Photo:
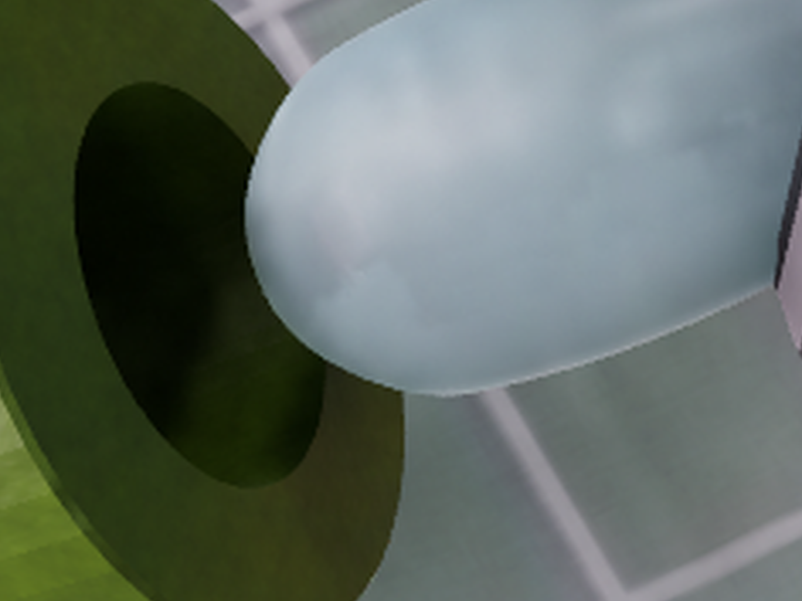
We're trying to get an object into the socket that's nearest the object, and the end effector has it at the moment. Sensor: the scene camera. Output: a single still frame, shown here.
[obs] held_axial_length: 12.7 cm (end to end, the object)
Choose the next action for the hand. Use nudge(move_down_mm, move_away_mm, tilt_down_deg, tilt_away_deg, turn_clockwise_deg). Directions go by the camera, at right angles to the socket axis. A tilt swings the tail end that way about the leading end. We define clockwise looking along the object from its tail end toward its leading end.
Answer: nudge(-1.0, -2.0, 0, -13, 0)
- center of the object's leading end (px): (262, 272)
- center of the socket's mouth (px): (206, 281)
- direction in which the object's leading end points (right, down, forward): [-0.87, 0.34, 0.36]
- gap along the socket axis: 4 mm
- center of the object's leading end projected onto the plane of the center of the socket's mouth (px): (222, 287)
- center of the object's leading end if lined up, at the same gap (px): (246, 265)
